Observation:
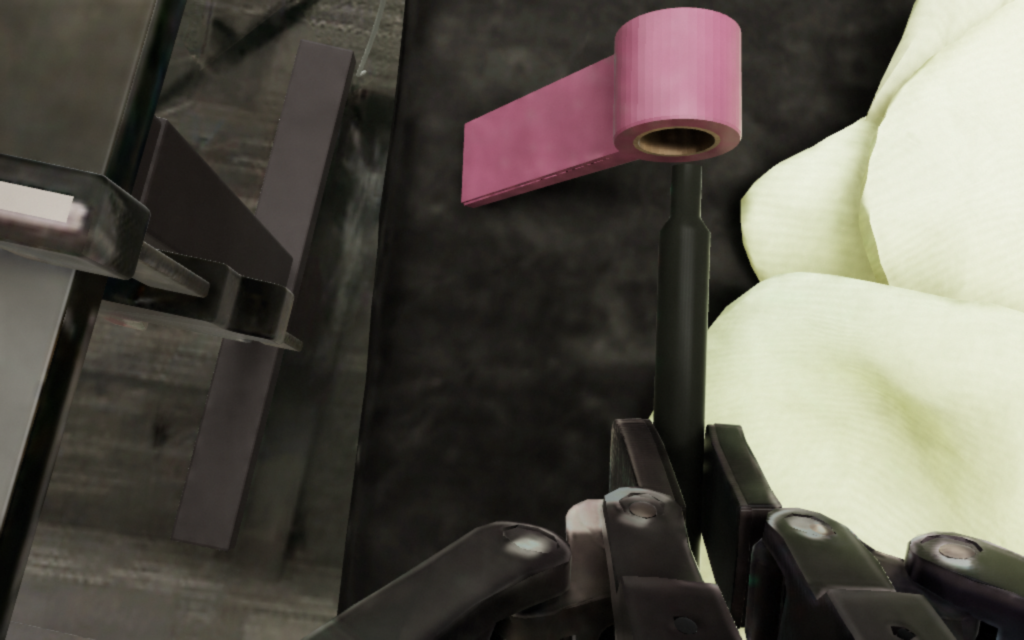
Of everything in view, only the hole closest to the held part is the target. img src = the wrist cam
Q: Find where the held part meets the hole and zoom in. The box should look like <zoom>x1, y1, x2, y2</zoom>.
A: <zoom>570, 60, 850, 340</zoom>
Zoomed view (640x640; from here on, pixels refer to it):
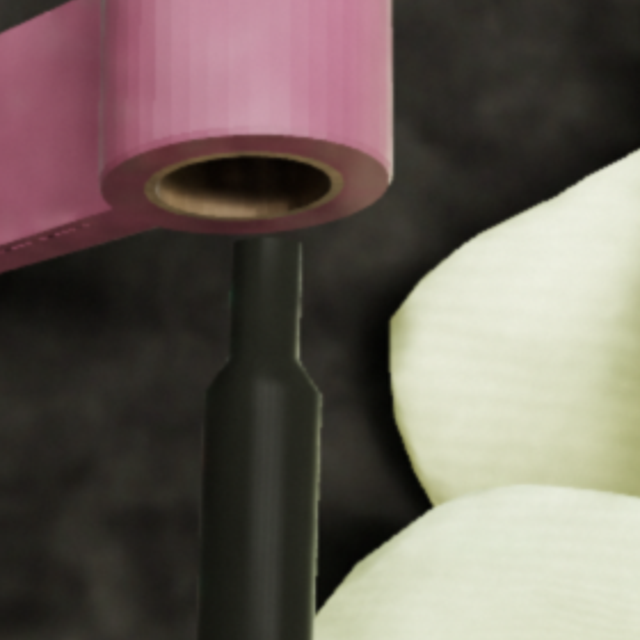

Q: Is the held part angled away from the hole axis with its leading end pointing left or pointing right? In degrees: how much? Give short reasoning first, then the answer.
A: Leading end at (266, 244)
30 mm back along its center line: (255, 590)
If it were straight, that would be at (264, 586)
The difference has a component of 9.2 px left
At about 11.93 px/mm, that's 9.2 / 11.93 = 0.8 mm
Its tail end leans asin(0.8 / 30) = 2° that way, so its leading end points right
So: Right, 2 degrees

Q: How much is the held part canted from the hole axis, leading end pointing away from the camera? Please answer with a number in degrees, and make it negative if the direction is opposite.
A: -8

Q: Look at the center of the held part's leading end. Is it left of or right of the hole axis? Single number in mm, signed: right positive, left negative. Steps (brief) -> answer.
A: Leading end at (266, 244), hole at (243, 187)
Gap along the axis ≈ 4.6 mm
Pushed straight in, it lands at (266, 193)
Its miss has a component of 23.6 px right
Scale that way ≈ 11.77 px/mm
Offset = 23.6 / 11.77 = 2.0 mm
So: 2.0

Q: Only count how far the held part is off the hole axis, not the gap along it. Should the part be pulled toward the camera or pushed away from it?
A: pulled

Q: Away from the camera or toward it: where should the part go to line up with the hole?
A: Toward it

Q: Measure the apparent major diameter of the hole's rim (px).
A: 177 px

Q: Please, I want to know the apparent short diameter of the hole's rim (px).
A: 61 px

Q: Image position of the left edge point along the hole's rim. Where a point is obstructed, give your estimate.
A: (155, 190)

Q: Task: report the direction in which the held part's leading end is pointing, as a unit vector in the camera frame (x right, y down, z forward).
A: [0.03, -1.00, 0.00]

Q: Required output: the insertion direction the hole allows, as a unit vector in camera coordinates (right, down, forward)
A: [0.03, -0.99, 0.14]
